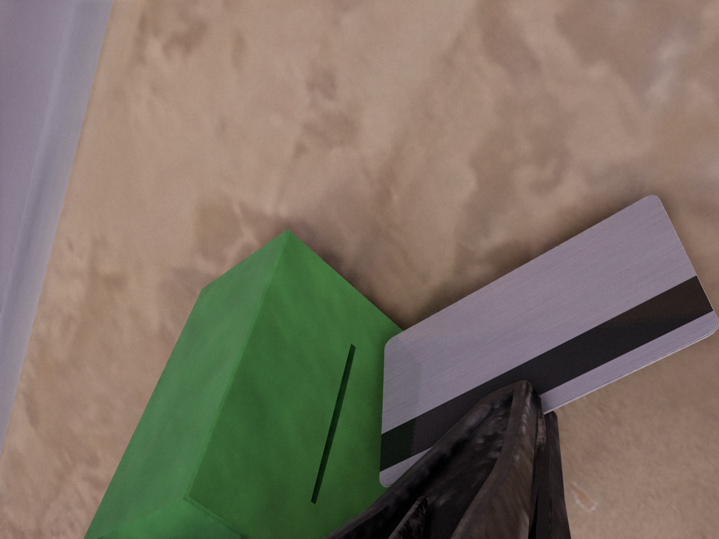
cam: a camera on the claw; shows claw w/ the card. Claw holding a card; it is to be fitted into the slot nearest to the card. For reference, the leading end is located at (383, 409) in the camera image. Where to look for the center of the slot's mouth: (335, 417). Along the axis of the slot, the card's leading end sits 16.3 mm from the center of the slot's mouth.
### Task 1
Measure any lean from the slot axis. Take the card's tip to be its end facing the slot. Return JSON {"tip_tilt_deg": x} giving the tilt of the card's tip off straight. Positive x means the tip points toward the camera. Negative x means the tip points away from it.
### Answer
{"tip_tilt_deg": 10.4}
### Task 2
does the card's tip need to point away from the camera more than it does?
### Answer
yes
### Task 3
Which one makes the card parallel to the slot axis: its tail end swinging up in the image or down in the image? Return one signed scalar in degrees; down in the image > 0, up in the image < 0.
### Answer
2.3
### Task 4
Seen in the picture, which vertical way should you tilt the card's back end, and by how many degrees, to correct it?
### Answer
Down, 2.3°
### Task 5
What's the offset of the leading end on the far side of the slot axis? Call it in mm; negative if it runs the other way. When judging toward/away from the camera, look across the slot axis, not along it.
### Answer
0
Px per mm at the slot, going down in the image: 3.6
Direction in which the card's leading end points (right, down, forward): [-0.78, 0.48, 0.40]
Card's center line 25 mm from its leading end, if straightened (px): (455, 375)
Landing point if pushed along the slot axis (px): (340, 428)
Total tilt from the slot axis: 10.6 deg
